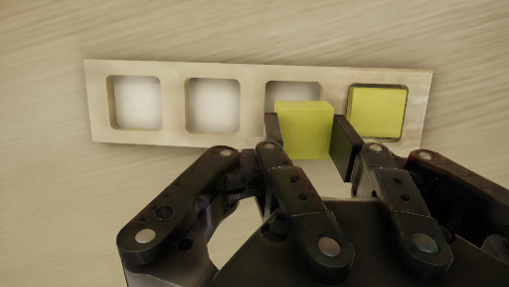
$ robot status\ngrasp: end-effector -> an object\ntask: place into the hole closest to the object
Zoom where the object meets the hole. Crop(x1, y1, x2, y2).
crop(230, 50, 390, 210)
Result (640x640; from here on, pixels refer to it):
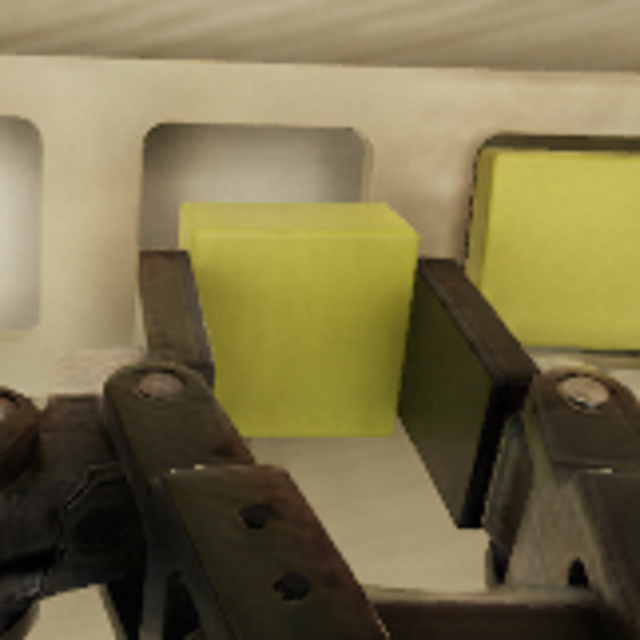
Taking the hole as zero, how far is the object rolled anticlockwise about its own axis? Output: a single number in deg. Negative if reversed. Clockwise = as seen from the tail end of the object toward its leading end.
0
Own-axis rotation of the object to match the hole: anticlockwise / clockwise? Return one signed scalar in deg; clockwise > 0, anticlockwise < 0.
0
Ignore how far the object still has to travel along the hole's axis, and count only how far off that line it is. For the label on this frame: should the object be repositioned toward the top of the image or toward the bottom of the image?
Top
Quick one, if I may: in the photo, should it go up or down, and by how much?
Up, 7.5 mm
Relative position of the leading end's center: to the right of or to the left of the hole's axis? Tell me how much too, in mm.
3.7 mm right
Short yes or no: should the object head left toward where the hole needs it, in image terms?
Yes
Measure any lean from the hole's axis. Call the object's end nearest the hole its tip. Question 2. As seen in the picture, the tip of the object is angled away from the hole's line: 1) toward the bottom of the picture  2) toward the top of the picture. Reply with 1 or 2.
2
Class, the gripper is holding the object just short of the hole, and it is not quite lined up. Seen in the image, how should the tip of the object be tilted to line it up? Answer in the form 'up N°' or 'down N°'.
down 7°
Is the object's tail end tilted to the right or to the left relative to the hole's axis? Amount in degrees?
7° right
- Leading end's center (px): (276,300)
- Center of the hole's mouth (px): (250,241)
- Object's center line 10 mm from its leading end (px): (289,322)
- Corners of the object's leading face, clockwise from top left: (179,199), (388,202), (366,394), (170,393)
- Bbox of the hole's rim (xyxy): [132, 120, 376, 358]
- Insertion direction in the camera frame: [0.07, -0.26, 0.96]
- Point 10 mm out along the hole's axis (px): (253,251)
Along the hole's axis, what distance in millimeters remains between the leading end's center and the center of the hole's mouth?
Unclear from nearly end-on: roughly 0 to 19 mm. A side view would settle it.
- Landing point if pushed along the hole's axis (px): (272,289)
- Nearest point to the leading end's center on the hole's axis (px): (253,250)
